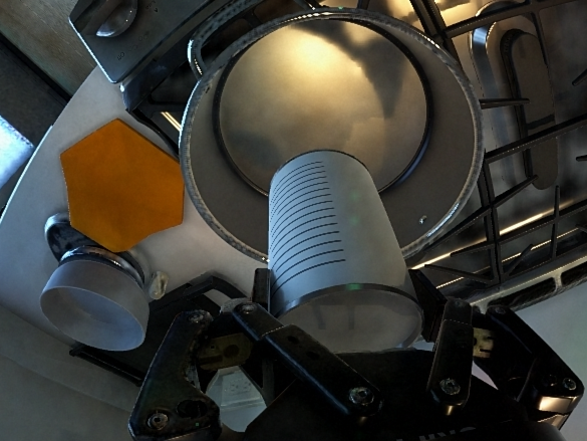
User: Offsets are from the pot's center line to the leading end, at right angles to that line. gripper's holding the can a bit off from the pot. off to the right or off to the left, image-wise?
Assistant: to the left

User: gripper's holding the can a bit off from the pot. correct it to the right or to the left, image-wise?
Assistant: to the right

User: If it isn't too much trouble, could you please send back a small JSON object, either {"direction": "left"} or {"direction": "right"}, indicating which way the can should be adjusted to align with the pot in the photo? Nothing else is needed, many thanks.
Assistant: {"direction": "right"}

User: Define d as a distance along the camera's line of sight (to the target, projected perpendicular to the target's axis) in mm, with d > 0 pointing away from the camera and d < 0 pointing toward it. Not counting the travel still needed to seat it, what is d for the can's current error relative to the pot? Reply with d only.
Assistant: 10.9

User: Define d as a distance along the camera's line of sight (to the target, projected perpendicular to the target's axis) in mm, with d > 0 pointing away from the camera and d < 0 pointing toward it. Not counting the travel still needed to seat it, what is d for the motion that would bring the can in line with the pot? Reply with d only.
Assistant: -10.9
